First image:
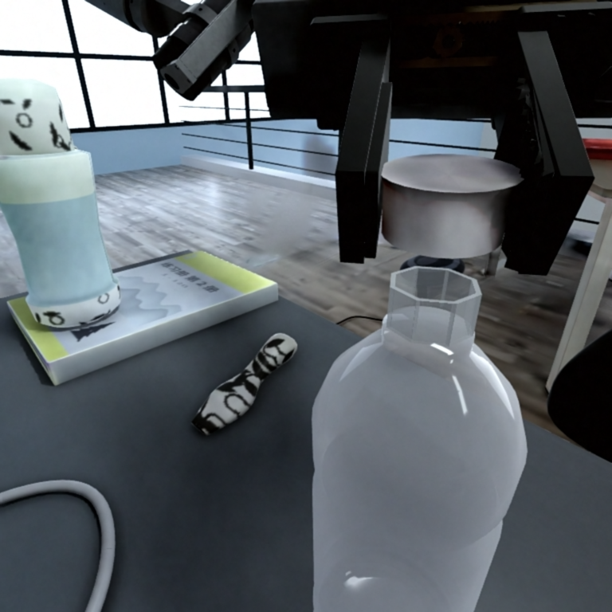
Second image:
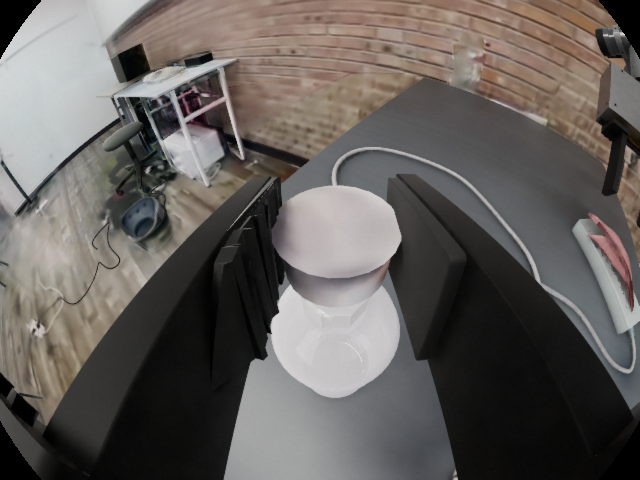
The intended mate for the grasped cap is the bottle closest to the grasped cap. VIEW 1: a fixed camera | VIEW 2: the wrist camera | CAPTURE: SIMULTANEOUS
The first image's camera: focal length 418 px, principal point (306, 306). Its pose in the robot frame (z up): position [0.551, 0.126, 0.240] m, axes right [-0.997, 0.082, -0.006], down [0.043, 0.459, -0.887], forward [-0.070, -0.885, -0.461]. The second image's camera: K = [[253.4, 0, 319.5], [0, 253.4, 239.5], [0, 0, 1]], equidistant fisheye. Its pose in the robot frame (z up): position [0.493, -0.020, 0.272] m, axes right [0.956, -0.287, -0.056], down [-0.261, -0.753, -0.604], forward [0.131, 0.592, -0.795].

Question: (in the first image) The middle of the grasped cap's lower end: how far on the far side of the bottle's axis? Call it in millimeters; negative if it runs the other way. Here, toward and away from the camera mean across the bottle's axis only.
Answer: 0.1
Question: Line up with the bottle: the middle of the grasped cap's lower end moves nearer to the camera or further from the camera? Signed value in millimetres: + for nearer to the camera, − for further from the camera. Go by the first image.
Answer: 0.1
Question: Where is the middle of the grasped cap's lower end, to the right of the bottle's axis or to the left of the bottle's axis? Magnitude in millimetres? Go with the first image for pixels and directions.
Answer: 0.4 mm left
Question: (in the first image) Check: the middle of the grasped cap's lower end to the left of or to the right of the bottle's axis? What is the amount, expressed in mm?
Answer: 0.4 mm left
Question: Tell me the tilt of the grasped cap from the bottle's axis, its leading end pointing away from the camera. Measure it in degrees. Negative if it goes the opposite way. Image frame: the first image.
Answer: 6
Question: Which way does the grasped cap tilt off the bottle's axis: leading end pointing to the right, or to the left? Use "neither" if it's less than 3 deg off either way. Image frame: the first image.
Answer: neither
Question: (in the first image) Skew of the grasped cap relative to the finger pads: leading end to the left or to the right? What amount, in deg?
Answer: 0 deg
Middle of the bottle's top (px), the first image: (434, 283)
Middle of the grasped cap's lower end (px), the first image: (440, 232)
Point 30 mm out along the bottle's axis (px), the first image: (450, 175)
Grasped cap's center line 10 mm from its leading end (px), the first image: (445, 196)
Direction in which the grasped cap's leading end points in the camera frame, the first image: [0.04, 0.84, 0.54]
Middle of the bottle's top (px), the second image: (335, 284)
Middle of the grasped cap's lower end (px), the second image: (336, 262)
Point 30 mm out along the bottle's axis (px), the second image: (334, 231)
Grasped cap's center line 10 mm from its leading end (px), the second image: (336, 240)
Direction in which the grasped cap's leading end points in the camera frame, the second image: [0.04, 0.68, 0.73]
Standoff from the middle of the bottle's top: 15.0 mm
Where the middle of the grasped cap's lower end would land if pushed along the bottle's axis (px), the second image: (336, 284)
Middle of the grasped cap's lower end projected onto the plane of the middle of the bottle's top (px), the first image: (432, 282)
